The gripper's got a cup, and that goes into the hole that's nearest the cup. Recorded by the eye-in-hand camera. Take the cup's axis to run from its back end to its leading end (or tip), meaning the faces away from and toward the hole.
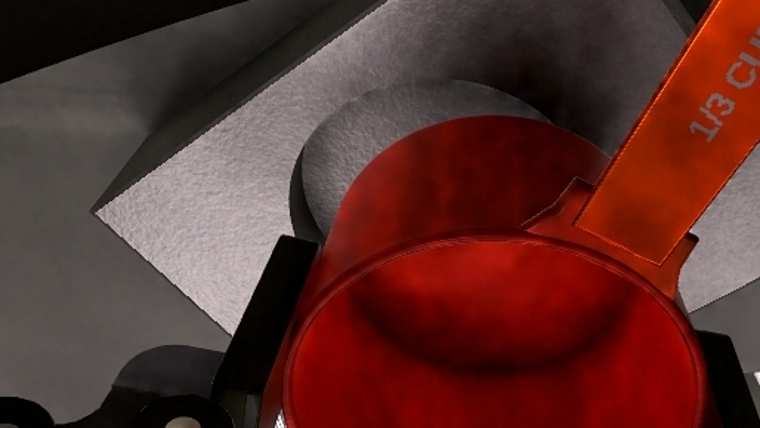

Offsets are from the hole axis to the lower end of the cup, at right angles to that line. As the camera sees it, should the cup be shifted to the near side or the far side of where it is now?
the far side
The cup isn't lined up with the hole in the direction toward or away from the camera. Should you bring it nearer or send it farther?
Farther
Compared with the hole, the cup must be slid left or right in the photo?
Left
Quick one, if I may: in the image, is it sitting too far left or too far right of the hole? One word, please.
right
